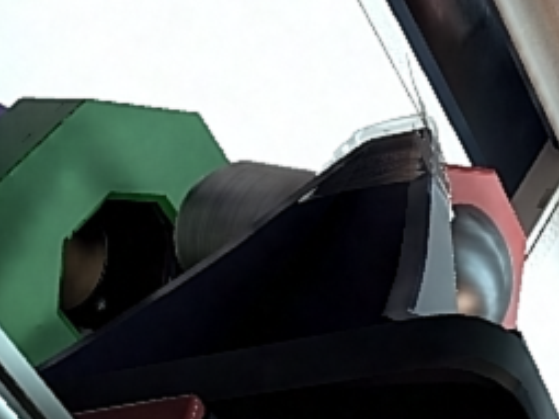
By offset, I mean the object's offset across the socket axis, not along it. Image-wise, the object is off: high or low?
High
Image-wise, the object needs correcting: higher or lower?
Lower
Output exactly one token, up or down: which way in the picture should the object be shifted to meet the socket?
down
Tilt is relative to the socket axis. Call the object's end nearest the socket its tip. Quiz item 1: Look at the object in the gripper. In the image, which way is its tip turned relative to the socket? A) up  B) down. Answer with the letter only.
A
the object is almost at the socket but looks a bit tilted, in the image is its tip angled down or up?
its tip is angled up.
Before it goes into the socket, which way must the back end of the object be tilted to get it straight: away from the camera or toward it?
The back end must be tilted 3° away from the camera.
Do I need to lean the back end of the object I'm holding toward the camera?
No.
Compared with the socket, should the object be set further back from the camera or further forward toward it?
Further forward
